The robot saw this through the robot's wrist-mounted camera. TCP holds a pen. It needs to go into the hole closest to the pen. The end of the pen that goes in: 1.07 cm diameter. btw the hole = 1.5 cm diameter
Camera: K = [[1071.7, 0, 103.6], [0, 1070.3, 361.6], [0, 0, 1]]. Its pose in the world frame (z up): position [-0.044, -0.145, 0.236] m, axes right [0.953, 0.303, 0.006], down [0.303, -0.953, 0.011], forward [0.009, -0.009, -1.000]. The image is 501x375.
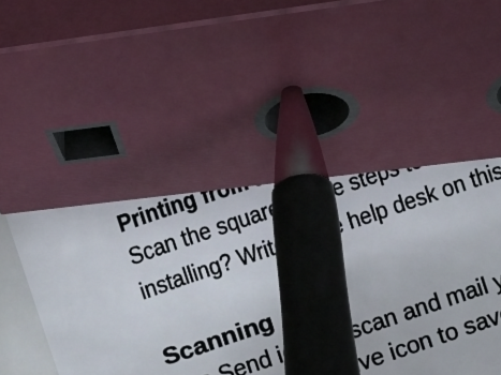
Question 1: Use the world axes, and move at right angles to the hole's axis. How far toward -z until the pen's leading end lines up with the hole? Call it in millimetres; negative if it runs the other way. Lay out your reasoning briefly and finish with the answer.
Move to the right ≈ 2.1 mm, along [0.90, 0.39, 0.21]
Move away from the viewer ≈ 10.1 mm, along [0.31, -0.23, -0.92]
z: 2.1 × 0.21 + 10.1 × -0.92 = -8.9 mm
Answer: 8.9
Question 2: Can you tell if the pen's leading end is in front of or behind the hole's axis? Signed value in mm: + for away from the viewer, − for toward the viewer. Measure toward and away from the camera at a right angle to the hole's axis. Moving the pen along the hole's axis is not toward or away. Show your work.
Leading end at (291, 90), hole at (306, 116)
Gap along the axis ≈ 0.6 mm
Pushed straight in, it lands at (291, 87)
Its miss has a component of 30.7 px toward the viewer
Scale that way ≈ 3.03 px/mm
Offset = 30.7 / 3.03 = 10.1 mm
Answer: -10.1
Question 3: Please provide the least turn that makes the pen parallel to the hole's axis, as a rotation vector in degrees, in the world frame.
[-1, -1, 0]
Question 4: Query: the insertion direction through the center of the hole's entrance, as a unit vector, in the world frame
[-0.31, 0.89, -0.33]
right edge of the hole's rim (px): (349, 110)
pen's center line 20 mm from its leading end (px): (302, 196)
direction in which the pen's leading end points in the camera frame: [-0.04, -0.95, 0.30]
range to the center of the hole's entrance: 20.1 cm
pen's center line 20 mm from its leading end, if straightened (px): (302, 195)
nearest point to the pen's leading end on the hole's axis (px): (307, 119)
